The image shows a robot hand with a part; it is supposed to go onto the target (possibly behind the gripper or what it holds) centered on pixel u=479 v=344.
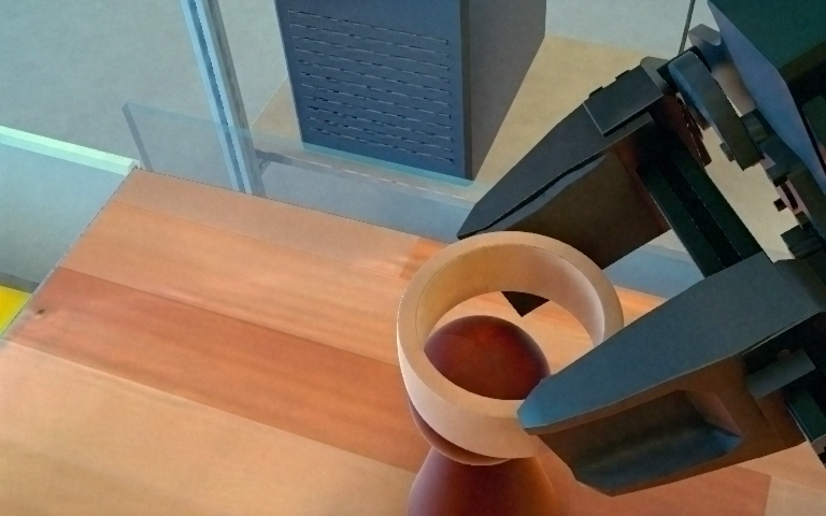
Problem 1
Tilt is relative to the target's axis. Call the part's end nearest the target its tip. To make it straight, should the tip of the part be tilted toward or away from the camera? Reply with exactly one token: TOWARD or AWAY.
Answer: TOWARD
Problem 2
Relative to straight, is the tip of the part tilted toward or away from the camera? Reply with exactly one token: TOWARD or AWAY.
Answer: AWAY
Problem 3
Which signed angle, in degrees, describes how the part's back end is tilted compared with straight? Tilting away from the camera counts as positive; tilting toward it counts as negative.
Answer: -3°
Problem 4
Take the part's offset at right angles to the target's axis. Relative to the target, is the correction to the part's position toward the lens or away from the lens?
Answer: Away from the lens
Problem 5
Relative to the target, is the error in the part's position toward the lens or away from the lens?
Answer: Toward the lens
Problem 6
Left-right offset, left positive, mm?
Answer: -5.8 mm
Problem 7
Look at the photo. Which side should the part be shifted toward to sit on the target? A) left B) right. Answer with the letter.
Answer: A
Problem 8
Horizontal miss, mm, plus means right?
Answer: 5.8 mm
